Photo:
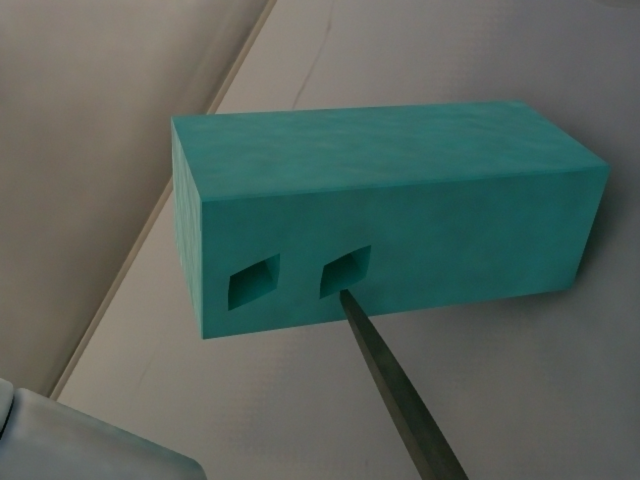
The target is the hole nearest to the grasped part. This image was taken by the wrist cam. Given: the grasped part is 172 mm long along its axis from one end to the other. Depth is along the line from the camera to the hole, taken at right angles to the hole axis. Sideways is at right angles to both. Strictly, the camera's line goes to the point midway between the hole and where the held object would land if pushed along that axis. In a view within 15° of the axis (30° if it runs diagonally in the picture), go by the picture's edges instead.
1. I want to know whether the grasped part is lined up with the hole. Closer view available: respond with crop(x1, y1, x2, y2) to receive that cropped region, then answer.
crop(230, 230, 440, 440)
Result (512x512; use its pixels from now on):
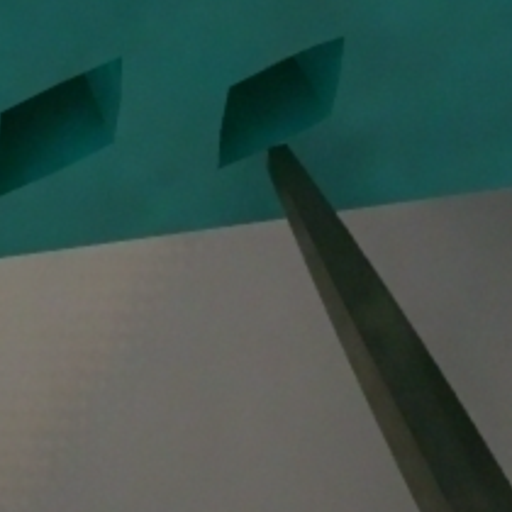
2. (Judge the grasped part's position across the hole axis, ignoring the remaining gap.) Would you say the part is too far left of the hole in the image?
Yes
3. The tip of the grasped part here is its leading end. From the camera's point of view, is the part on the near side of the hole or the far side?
The far side.
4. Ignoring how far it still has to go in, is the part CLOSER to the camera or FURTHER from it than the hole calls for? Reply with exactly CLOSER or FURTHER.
FURTHER
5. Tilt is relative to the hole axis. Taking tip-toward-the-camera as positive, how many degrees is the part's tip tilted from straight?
5 degrees
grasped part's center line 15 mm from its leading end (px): (349, 289)
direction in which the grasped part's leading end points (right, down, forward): [-0.33, -0.59, 0.74]
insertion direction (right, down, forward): [-0.30, -0.53, 0.79]
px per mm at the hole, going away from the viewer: 10.0
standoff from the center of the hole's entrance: 0.9 mm
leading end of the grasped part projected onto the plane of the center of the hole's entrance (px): (270, 144)
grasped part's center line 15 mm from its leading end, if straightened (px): (344, 278)
